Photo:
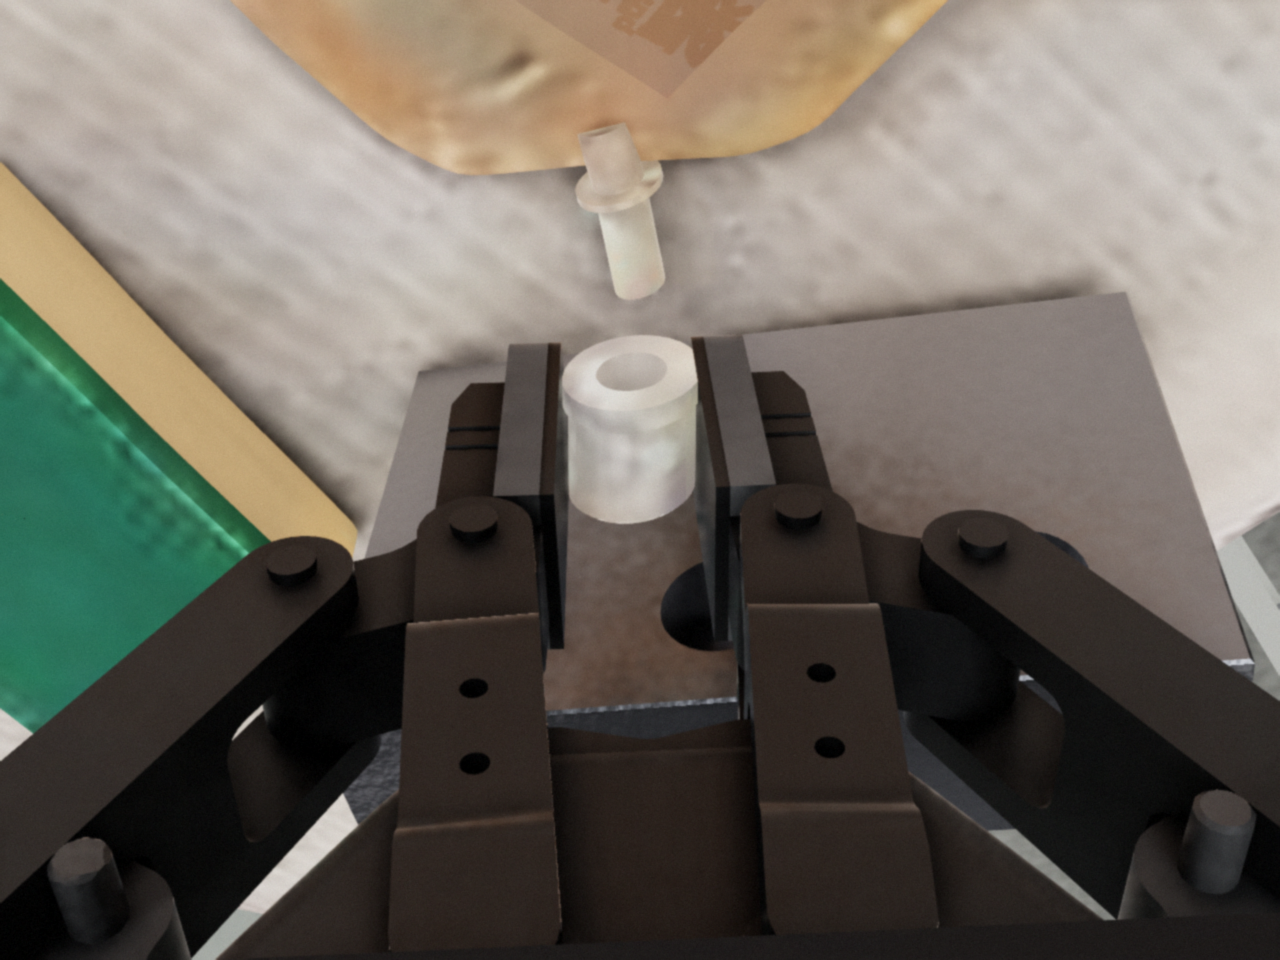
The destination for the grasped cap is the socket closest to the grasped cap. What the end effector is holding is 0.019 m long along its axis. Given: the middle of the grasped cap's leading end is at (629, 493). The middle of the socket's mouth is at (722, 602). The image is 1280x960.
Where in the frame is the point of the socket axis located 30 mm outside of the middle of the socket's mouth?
(689, 438)
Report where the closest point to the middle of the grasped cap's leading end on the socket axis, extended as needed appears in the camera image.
(696, 469)
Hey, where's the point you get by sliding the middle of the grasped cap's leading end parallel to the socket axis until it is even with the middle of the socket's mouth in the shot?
(660, 625)
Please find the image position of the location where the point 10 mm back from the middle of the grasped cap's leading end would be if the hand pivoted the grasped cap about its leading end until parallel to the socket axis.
(614, 434)
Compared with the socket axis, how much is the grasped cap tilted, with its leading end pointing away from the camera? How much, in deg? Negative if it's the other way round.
-5
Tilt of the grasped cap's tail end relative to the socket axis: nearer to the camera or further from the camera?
Further
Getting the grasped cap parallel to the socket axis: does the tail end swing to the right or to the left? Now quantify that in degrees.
11° left
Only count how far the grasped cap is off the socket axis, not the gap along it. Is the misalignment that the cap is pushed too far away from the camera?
No
